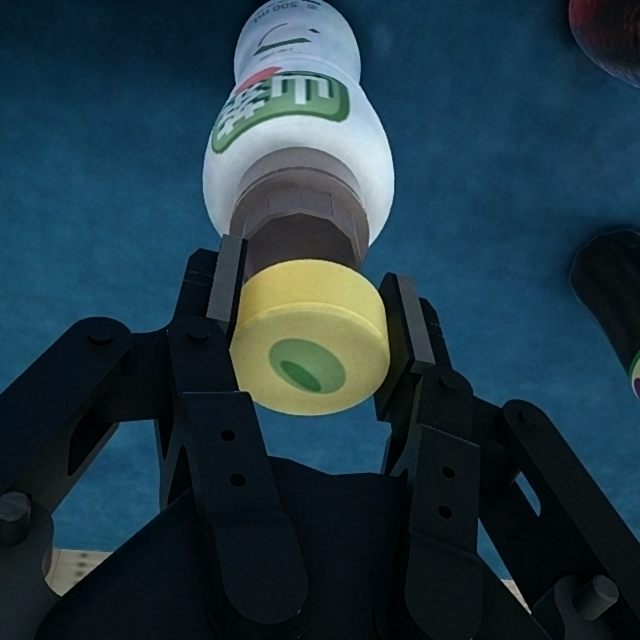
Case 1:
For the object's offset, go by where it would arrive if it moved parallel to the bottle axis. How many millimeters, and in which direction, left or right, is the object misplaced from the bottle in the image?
2.2 mm, right
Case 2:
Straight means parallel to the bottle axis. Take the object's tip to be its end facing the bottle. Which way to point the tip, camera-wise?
Away from the camera.
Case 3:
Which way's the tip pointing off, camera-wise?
Toward the camera.
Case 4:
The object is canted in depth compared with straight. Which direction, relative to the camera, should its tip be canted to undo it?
Away from the camera
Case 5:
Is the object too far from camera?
Yes
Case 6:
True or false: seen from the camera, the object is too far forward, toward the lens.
False
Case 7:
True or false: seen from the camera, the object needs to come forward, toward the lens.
True
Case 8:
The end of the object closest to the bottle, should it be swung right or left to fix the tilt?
It should be swung left.
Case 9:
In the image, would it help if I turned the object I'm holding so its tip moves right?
No
